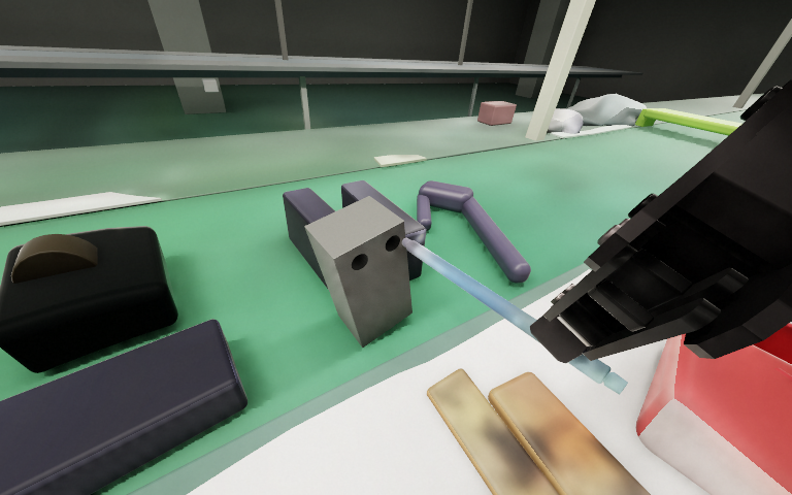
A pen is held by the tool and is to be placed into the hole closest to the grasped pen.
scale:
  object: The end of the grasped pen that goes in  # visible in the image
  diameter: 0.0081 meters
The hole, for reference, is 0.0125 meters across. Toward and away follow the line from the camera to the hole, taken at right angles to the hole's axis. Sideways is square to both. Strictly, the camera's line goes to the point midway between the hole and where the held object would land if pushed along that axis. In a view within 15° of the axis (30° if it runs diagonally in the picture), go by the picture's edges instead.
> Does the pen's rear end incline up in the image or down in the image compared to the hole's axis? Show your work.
Leading end at (405, 241)
50 mm back along its center line: (459, 278)
If it were straight, that would be at (459, 284)
The difference has a component of 4.7 px up in the image
At about 1.77 px/mm, that's 4.7 / 1.77 = 2.7 mm
Its rear end leans asin(2.7 / 50) = 3° that way, so its leading end points down in the image
Answer: Up
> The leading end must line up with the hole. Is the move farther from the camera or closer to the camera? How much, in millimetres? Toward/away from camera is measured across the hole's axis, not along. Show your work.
Leading end at (405, 241), hole at (392, 243)
Gap along the axis ≈ 4.4 mm
Pushed straight in, it lands at (401, 238)
Its miss has a component of 3.4 px farther from the camera
Scale that way ≈ 0.94 px/mm
Offset = 3.4 / 0.94 = 3.6 mm
Answer: 3.6 mm closer
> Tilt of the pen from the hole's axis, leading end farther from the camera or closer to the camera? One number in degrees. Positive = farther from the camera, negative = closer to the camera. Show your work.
Leading end at (405, 241)
50 mm back along its center line: (459, 278)
If it were straight, that would be at (459, 284)
The difference has a component of 3.2 px closer to the camera
At about 0.78 px/mm, that's 3.2 / 0.78 = 4.1 mm
Its rear end leans asin(4.1 / 50) = 5° that way, so its leading end points farther from the camera
Answer: 5
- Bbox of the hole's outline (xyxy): [385, 235, 399, 251]
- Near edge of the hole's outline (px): (387, 239)
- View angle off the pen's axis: 47°
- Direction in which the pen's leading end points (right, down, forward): [-0.59, -0.42, 0.69]
